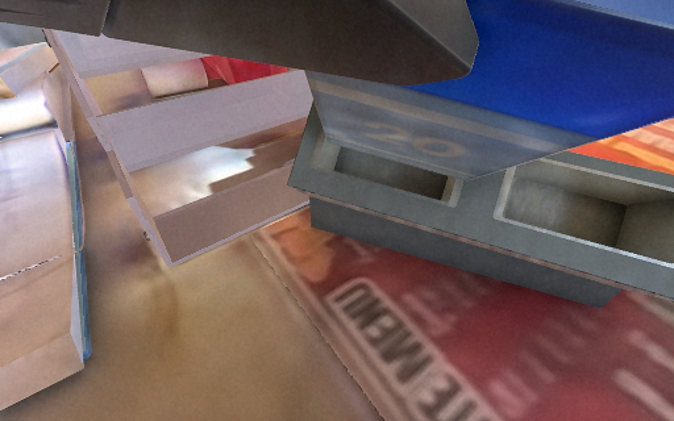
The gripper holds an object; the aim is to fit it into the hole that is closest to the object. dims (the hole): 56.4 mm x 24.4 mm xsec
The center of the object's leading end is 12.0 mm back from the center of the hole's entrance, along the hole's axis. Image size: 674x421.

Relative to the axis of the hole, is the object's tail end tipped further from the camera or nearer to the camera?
nearer
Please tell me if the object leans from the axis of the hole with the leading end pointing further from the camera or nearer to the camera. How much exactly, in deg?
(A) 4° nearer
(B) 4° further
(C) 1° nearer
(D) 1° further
B
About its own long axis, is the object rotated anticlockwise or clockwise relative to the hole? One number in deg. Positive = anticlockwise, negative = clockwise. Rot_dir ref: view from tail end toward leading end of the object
1
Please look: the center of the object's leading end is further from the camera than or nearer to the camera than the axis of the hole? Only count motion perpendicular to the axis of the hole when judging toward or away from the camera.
further
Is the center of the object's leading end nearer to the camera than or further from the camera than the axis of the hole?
further
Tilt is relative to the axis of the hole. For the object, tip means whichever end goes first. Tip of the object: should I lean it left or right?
Right.
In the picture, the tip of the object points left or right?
left
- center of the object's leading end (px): (404, 132)
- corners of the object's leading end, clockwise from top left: (342, 85), (485, 123), (468, 181), (326, 142)
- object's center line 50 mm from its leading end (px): (447, 66)
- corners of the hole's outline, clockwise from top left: (332, 112), (466, 143), (448, 202), (316, 166)
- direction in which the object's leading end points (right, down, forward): [0.05, 0.02, 1.00]
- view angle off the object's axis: 18°
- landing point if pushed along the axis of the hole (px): (404, 142)
